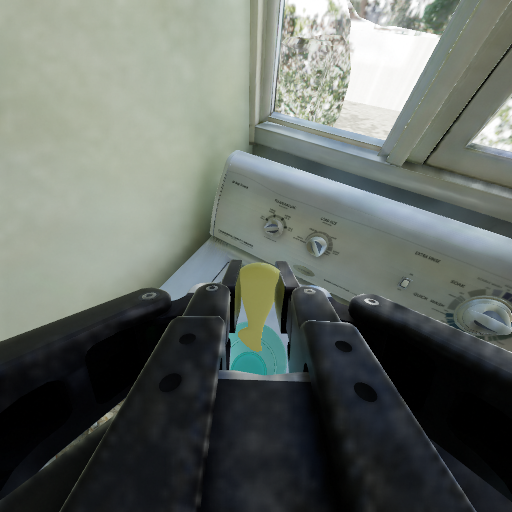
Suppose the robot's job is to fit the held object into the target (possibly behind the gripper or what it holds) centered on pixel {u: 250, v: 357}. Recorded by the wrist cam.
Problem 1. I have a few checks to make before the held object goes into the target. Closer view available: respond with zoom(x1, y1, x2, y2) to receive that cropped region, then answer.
zoom(120, 270, 300, 450)
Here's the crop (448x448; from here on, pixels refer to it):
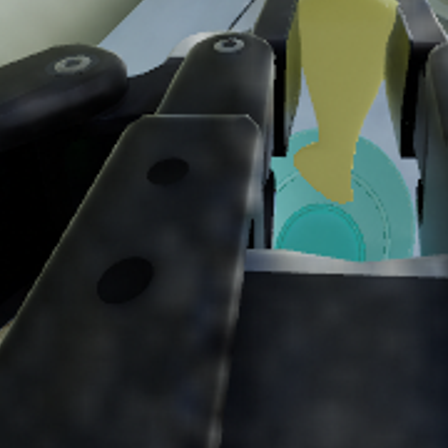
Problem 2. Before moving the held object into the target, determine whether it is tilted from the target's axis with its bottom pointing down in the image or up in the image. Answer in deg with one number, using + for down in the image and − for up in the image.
0
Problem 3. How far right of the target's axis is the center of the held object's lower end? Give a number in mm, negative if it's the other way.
7.0
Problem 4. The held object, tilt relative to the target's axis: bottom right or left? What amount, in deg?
right, 1°
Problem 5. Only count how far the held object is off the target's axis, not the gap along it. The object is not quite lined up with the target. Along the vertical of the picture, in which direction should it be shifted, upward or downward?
Downward
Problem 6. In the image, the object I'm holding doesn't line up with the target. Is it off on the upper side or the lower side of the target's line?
upper
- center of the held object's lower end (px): [340, 202]
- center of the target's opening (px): [325, 217]
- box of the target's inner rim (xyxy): [236, 130, 411, 327]
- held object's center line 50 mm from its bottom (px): [344, 174]
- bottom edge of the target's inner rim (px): [323, 328]
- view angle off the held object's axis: 12°
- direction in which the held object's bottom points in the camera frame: [-0.03, 0.61, 0.79]
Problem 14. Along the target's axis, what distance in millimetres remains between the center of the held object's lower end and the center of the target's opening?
Hard to tell when looking along the axis: roughly 0 to 12 mm. A side view would help.
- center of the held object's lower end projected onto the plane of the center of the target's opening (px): [339, 204]
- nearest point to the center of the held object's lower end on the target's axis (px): [325, 215]
